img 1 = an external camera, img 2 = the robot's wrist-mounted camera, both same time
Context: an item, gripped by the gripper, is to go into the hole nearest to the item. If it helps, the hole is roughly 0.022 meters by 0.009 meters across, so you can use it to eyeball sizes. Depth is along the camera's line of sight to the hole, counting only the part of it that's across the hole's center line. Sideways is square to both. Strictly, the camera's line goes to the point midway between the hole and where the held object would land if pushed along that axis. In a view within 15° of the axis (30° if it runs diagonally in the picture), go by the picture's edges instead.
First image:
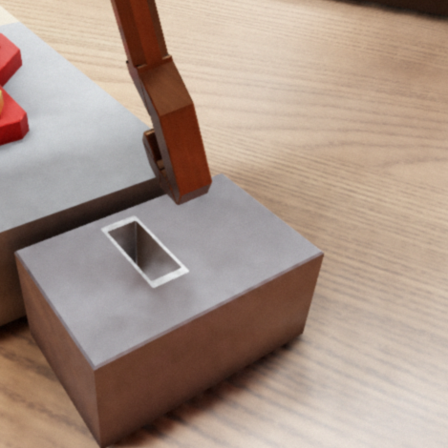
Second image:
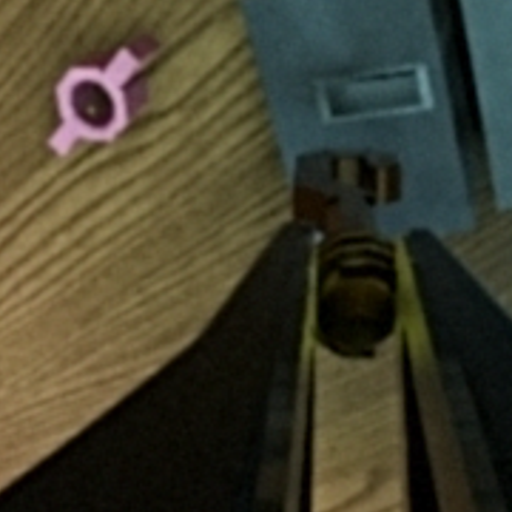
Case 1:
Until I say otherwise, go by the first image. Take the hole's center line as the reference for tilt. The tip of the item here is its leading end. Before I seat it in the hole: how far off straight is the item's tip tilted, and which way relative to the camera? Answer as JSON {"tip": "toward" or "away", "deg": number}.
{"tip": "toward", "deg": 7}
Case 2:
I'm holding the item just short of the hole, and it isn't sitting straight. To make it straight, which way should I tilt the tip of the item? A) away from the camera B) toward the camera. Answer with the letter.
A
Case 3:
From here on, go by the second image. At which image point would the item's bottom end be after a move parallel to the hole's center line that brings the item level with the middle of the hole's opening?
(362, 131)
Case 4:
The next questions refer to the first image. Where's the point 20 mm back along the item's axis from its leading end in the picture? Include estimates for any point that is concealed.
(163, 114)
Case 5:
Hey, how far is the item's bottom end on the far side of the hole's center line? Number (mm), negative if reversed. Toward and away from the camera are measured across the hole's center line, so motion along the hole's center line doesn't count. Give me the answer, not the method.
1.4
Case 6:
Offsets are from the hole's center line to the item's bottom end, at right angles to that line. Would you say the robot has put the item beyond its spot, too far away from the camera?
Yes
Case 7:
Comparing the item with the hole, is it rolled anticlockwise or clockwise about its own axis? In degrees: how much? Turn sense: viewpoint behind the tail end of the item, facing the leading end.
11° clockwise
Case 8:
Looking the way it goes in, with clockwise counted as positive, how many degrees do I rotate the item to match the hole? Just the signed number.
-11
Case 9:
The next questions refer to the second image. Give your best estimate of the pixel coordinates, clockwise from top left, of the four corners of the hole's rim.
(322, 82), (416, 68), (423, 105), (331, 118)
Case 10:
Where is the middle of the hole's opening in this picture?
(372, 94)
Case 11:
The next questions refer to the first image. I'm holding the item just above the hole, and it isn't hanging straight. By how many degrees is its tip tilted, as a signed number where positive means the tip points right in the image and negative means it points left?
15°
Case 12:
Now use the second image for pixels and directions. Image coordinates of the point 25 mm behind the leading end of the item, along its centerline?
(350, 203)
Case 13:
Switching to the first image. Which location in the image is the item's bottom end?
(184, 190)
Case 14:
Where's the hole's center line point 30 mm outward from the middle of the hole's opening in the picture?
(142, 150)
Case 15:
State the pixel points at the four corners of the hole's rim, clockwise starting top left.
(107, 231), (135, 220), (181, 267), (151, 281)
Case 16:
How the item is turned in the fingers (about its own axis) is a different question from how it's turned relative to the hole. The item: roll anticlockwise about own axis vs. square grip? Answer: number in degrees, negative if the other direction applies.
0
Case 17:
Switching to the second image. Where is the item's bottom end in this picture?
(347, 166)
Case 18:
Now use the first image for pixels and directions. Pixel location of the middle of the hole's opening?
(143, 249)
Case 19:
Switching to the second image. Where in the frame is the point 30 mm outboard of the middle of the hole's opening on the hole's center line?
(346, 151)
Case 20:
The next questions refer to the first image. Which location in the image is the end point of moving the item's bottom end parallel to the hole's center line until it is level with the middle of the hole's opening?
(181, 246)
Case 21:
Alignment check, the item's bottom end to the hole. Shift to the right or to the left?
Left
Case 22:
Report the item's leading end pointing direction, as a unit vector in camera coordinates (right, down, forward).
[0.24, 0.82, 0.52]
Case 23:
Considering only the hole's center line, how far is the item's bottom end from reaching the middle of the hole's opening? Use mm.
17.9 mm
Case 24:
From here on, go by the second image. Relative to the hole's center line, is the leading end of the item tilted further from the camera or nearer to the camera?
Further
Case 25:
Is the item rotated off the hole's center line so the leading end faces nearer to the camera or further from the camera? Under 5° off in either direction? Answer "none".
Further
